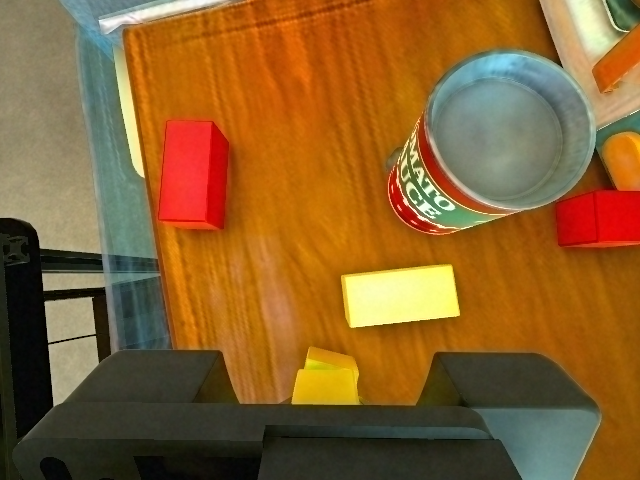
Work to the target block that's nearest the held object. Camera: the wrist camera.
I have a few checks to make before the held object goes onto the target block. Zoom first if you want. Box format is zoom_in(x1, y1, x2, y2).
zoom_in(260, 340, 380, 460)
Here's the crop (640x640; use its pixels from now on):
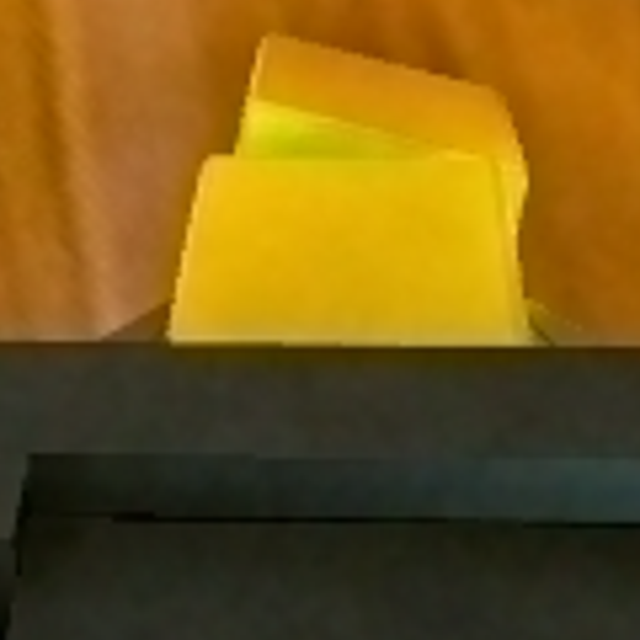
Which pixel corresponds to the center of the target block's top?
(356, 281)
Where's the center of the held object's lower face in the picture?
(353, 300)
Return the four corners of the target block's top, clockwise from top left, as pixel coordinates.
(246, 96), (533, 168), (469, 472), (177, 396)
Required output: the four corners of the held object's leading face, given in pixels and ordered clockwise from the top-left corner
(201, 151), (504, 151), (503, 447), (206, 445)
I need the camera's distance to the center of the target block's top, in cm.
17.9 cm
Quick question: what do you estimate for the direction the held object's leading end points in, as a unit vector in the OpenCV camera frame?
[0.02, -0.11, 0.99]
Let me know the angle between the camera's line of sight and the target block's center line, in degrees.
21
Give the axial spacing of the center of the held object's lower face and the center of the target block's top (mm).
5
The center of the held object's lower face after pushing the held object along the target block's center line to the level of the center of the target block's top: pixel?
(353, 279)
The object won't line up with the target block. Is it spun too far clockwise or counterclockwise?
It's spun 14° too far counterclockwise.
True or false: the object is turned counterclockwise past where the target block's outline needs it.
True
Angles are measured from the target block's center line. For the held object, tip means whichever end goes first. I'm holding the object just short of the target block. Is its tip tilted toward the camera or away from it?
Toward the camera.
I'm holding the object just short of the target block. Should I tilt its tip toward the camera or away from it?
Away from the camera.
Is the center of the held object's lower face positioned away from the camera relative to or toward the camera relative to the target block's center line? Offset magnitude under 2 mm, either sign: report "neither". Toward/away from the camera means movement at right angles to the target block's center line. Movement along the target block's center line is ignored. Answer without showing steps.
neither
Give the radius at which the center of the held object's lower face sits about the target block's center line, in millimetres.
0
